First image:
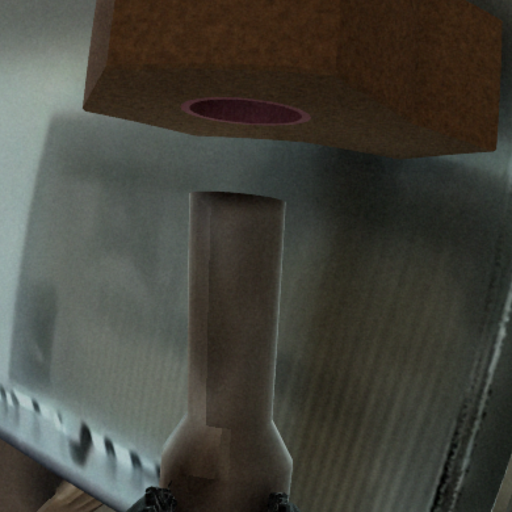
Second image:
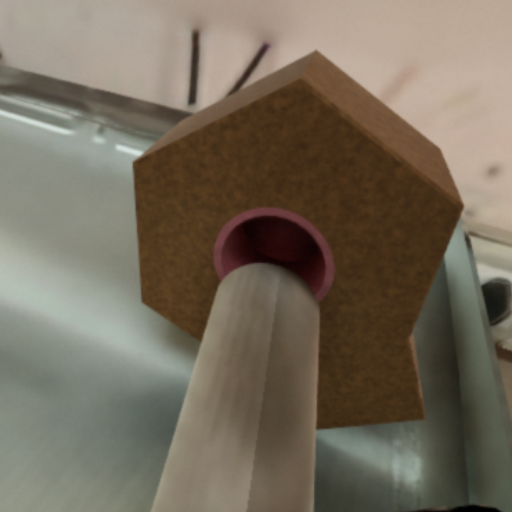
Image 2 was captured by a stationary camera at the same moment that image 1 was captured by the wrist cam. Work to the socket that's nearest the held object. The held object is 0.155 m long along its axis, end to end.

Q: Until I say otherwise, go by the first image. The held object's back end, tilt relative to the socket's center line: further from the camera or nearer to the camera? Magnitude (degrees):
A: nearer, 3°

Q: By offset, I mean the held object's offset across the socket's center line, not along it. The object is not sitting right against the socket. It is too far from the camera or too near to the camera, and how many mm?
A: Too near to the camera, by 2.0 mm.
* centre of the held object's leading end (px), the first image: [238, 195]
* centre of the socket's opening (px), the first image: [245, 112]
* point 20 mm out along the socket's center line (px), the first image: [235, 221]
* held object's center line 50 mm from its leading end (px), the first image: [215, 471]
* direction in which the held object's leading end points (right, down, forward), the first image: [0.09, -0.97, -0.22]
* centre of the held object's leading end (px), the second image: [266, 308]
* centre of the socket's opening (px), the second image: [272, 264]
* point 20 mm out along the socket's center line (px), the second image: [252, 332]
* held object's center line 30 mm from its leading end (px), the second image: [228, 473]
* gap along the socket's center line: 15.5 mm
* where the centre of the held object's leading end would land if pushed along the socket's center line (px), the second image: [280, 258]
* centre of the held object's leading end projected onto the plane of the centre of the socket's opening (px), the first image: [245, 109]
